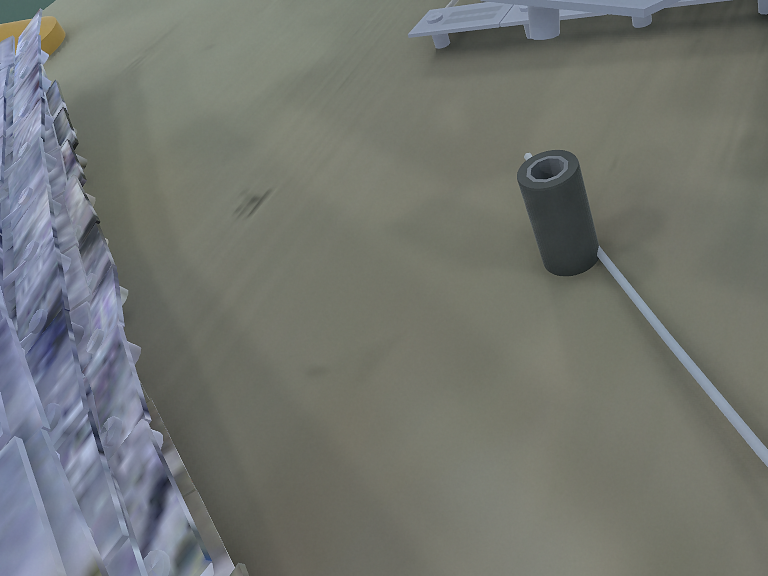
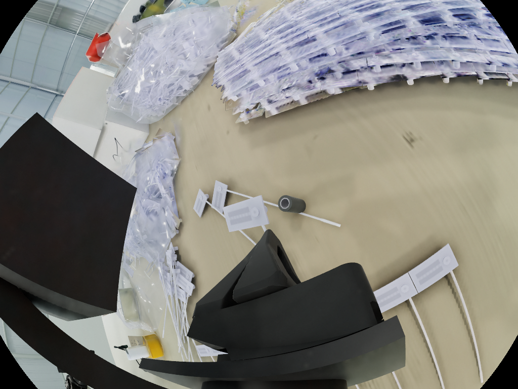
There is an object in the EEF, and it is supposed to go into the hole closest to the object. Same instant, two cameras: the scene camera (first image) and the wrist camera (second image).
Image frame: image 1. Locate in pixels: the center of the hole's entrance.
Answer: [547, 168]
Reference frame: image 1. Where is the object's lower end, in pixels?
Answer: [544, 35]
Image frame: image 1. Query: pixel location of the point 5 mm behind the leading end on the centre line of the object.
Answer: [543, 10]
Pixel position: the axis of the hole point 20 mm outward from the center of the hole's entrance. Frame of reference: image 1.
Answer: [526, 94]
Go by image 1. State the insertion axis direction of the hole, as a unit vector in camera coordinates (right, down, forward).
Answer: [0.35, 0.69, 0.63]
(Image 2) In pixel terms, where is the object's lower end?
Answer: [264, 209]
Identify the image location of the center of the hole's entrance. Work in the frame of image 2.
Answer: [284, 203]
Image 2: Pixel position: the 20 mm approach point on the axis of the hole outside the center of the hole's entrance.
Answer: [271, 200]
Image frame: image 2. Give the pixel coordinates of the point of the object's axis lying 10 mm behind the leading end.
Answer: [256, 211]
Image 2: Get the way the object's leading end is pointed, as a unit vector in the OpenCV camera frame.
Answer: [0.56, -0.10, 0.82]
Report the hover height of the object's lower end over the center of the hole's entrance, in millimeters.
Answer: 29.8
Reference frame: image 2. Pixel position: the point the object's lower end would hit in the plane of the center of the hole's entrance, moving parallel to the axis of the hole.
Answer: [284, 212]
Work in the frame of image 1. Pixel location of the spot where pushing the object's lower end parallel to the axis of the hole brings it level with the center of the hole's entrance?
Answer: [573, 151]
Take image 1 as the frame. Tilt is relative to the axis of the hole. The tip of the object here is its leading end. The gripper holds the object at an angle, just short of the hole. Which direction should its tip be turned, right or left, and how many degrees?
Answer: Right, 11 degrees
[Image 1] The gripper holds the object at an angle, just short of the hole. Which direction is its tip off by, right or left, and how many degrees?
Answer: Left, 11 degrees
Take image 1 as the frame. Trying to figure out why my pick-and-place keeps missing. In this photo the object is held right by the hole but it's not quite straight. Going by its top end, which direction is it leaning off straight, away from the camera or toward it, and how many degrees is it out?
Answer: Away from the camera, 10°
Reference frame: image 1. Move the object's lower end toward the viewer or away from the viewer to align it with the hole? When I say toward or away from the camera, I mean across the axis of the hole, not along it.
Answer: Toward
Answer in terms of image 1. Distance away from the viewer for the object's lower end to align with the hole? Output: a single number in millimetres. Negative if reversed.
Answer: -4.0
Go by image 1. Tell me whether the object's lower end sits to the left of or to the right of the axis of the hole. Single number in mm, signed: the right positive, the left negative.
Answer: +6.6
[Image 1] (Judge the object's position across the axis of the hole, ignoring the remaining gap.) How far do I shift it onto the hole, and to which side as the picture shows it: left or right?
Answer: 6.6 mm to the left
